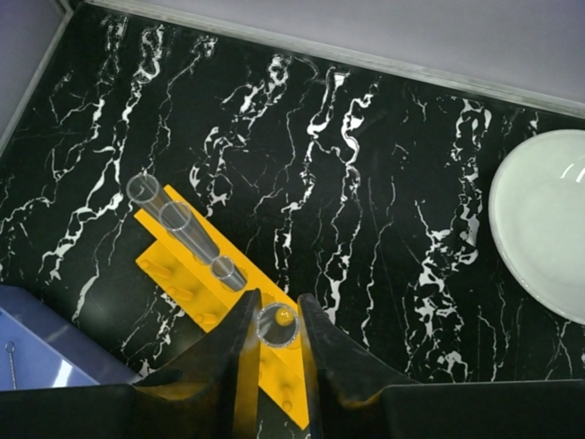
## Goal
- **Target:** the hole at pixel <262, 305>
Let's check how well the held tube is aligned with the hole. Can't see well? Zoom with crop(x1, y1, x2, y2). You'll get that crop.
crop(230, 240, 340, 350)
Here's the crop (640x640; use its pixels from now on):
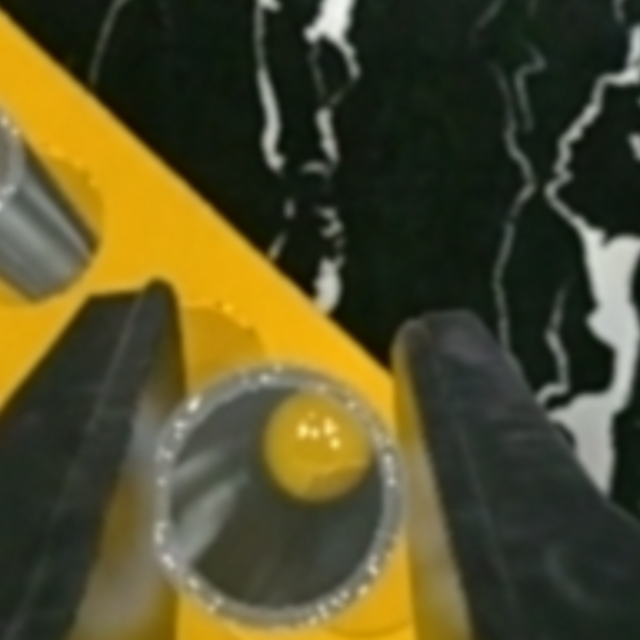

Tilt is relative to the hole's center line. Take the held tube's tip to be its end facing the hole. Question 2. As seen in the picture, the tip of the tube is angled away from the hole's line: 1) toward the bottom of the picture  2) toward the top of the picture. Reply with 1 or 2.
2

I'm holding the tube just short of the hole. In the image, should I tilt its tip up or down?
Down

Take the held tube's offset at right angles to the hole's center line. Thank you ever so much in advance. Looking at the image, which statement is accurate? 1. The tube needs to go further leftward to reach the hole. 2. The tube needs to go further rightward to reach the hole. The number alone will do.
1

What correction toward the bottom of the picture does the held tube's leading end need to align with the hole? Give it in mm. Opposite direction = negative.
-8

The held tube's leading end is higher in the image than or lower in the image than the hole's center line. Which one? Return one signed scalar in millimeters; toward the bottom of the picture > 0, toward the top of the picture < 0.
8

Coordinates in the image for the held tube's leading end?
[319, 443]

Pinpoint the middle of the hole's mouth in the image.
[189, 383]

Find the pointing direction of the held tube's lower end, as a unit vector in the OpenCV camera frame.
[0.00, 0.23, 0.97]

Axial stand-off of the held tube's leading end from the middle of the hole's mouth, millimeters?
Hard to tell when looking along the axis: about 18 to 50 mm. A side view would help.

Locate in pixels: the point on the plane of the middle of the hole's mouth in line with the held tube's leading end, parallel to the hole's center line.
[317, 446]

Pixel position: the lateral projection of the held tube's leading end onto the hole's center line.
[182, 375]
